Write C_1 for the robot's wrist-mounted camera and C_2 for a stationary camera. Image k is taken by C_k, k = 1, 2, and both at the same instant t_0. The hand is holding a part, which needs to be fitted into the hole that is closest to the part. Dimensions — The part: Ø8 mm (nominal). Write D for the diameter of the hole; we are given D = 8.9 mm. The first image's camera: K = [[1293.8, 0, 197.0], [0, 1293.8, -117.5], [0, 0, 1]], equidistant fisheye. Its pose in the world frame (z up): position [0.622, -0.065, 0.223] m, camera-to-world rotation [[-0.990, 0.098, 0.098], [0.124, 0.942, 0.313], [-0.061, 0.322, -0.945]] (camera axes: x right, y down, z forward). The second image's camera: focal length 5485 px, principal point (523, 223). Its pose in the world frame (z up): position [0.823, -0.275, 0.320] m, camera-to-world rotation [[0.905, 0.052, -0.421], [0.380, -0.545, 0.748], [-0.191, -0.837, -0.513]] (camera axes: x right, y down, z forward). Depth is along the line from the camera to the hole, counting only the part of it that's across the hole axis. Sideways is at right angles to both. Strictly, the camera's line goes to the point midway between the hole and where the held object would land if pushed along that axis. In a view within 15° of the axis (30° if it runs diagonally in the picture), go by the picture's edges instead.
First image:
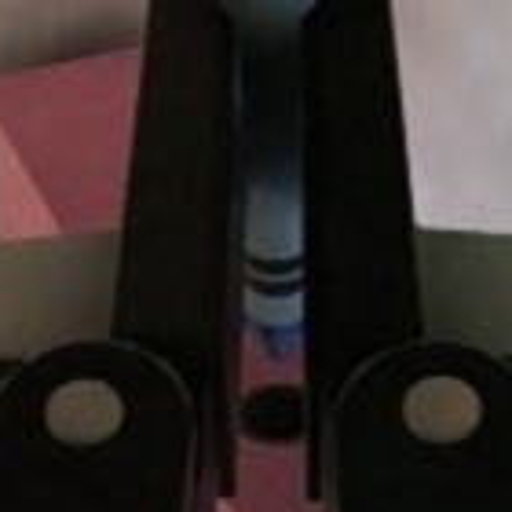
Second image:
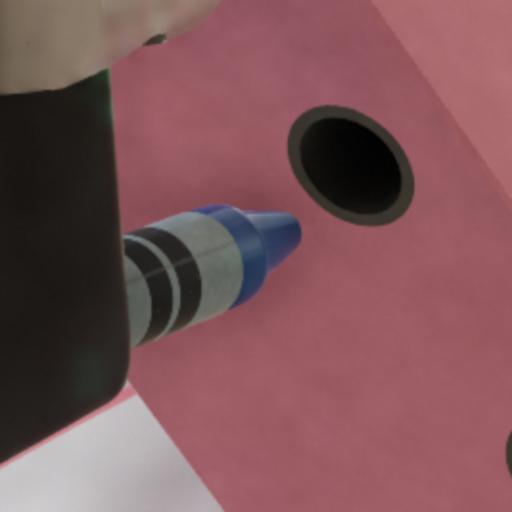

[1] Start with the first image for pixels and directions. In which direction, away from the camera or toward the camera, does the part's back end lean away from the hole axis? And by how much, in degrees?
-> Toward, 21°
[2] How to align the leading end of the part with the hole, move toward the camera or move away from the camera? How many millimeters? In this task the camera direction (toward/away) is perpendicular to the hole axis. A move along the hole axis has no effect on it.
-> Away, 0.2 mm
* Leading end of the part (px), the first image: (279, 353)
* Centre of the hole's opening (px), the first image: (279, 413)
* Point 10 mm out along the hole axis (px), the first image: (278, 348)
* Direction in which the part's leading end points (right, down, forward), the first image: [0.06, 0.77, 0.64]
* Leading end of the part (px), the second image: (289, 229)
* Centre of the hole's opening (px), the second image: (350, 166)
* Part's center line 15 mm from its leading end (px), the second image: (182, 270)
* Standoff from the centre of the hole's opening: 9.4 mm
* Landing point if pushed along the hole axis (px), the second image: (347, 163)
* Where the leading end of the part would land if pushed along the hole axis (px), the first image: (281, 414)
